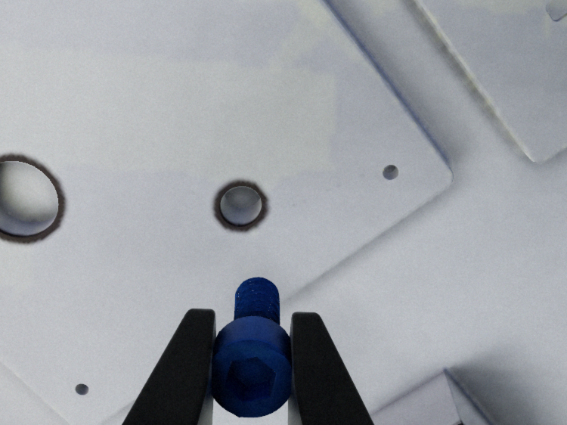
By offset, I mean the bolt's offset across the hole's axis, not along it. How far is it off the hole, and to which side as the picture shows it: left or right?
5.1 mm to the right
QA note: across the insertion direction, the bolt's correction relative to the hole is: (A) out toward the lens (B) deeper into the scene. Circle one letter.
A
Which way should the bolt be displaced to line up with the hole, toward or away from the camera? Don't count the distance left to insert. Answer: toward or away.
toward
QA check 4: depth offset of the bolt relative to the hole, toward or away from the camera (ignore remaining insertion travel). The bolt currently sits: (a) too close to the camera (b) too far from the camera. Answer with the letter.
b
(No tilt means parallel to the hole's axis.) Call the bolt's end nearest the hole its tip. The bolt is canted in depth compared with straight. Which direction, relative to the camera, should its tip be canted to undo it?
Toward the camera
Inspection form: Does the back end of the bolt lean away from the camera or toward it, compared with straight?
The back end leans 5° toward the camera.
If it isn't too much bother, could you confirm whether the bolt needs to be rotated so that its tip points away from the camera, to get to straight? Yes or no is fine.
No
